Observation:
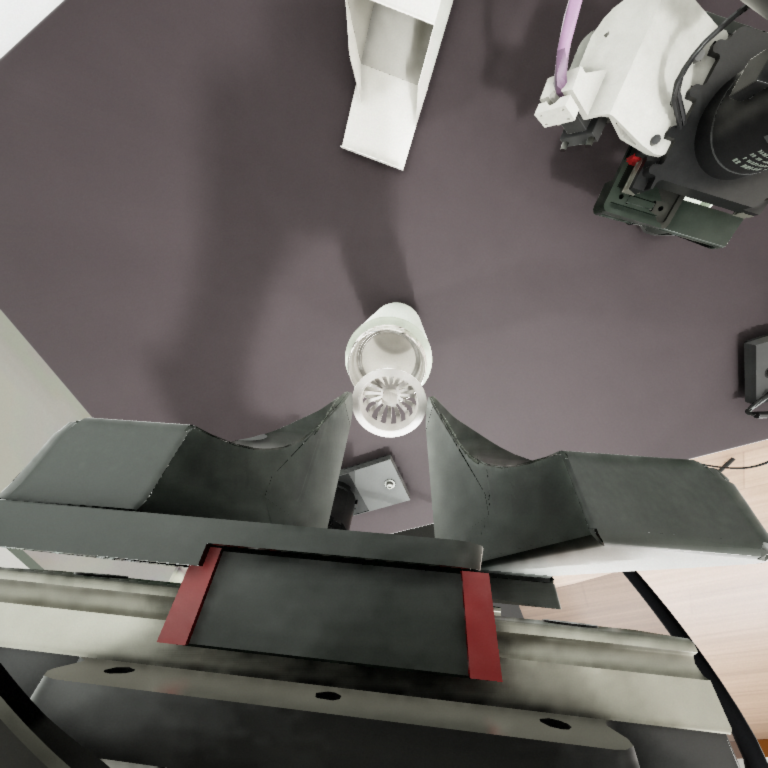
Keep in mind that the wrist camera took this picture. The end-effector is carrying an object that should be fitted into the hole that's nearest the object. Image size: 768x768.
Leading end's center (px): (390, 393)
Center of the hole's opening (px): (386, 368)
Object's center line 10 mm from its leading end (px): (389, 399)
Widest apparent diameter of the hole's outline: 75 px
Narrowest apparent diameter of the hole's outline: 72 px
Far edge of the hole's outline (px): (380, 402)
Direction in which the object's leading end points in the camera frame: [0.08, -0.35, 0.93]
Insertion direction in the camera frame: [0.08, -0.34, 0.94]
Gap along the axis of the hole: 9.3 mm
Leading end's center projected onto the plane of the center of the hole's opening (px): (391, 387)
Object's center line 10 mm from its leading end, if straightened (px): (389, 399)

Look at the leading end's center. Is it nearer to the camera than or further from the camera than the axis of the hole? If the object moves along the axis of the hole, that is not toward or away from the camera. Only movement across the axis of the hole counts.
Further

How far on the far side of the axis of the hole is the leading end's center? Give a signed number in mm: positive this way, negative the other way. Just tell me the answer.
12.4

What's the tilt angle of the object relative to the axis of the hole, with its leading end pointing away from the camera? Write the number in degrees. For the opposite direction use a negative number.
0
